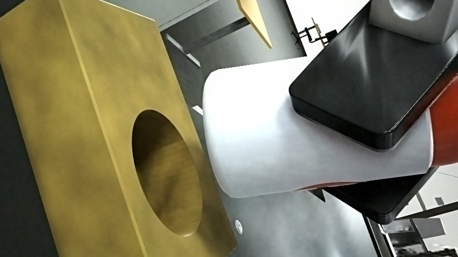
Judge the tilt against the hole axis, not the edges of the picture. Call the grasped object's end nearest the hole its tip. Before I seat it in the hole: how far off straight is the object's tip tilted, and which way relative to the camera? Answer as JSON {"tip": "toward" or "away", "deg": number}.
{"tip": "toward", "deg": 4.4}
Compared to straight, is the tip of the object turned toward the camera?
Yes
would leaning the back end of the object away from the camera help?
no
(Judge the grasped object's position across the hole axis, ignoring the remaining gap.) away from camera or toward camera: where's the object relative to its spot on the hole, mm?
away from camera, 5 mm
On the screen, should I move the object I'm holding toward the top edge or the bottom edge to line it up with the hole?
bottom
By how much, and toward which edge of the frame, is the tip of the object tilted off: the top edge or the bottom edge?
11.9° toward the top edge
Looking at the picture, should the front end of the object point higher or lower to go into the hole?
lower
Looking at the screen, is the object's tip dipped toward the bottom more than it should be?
No
